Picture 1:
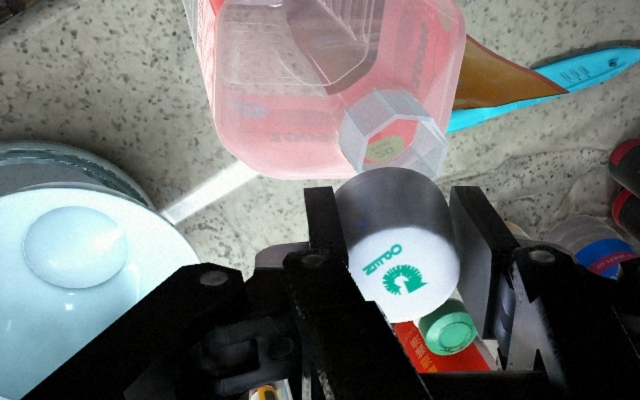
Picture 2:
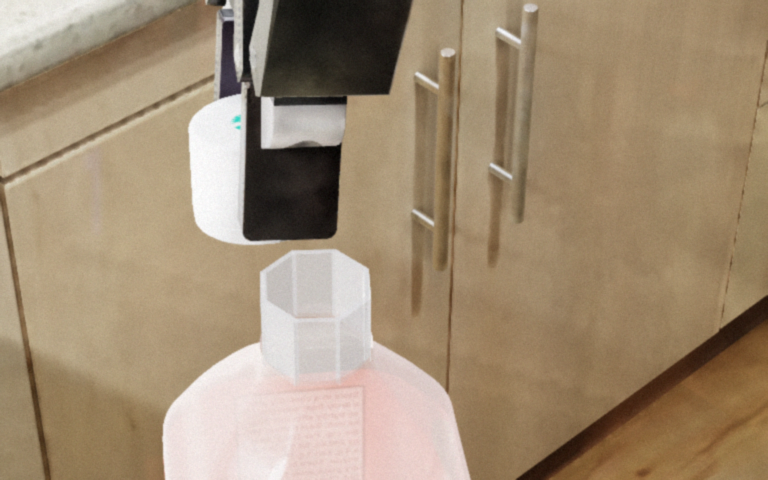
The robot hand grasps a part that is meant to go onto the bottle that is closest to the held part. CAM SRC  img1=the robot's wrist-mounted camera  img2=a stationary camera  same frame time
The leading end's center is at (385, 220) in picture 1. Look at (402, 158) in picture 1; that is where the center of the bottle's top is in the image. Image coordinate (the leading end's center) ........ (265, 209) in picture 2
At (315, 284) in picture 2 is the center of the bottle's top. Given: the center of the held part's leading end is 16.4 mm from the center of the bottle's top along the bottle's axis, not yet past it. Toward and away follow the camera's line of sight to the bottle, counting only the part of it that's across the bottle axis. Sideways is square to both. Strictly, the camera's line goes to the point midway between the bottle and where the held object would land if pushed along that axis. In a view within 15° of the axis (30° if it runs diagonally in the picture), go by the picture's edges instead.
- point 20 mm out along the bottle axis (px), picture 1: (429, 192)
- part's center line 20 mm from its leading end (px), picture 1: (397, 267)
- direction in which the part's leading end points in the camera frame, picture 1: [-0.05, -0.53, 0.85]
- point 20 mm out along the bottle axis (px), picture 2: (313, 218)
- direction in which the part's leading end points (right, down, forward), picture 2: [0.07, 0.86, 0.50]
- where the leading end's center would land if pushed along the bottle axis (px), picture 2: (267, 263)
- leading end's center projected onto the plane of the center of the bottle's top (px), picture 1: (367, 191)
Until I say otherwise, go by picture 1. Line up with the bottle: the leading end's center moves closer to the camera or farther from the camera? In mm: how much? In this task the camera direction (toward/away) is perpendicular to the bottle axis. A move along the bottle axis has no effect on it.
closer, 2.3 mm
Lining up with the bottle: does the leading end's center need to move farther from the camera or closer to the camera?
closer
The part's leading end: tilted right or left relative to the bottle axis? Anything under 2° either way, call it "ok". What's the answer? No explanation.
right
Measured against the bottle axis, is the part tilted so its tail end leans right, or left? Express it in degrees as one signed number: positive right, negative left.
-10
